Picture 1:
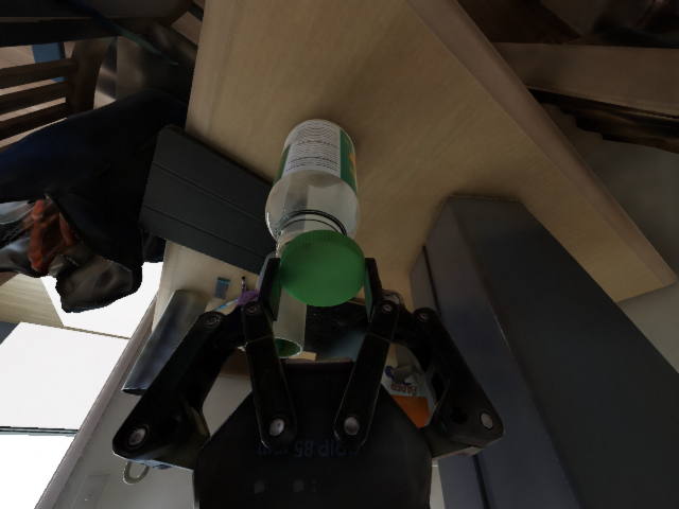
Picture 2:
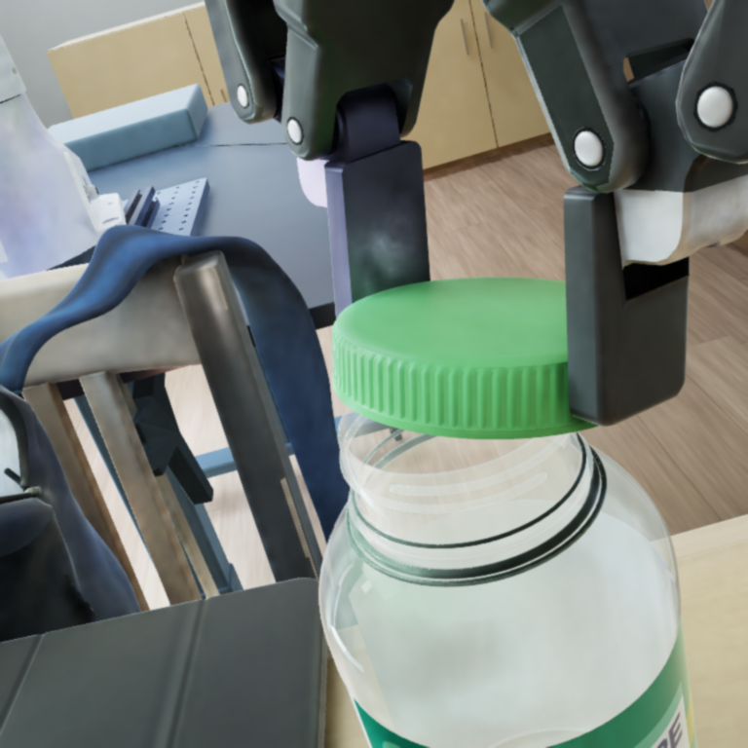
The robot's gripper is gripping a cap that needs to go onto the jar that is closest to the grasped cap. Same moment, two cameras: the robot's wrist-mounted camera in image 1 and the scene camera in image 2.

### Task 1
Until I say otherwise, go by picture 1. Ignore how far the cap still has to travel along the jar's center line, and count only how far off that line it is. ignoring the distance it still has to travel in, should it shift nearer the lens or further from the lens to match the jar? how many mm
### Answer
further from the lens, 3.9 mm
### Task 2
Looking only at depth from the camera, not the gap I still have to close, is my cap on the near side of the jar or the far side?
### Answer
It's on the near side.
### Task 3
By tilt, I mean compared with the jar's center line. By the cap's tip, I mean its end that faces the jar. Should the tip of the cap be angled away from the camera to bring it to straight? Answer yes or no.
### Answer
no
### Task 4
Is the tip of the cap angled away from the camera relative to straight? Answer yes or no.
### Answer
yes
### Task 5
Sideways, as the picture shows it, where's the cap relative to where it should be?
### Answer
Too far right
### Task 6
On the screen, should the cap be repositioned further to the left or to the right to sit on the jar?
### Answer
It should be repositioned further to the left.
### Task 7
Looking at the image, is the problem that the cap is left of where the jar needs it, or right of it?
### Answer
It's right of it.
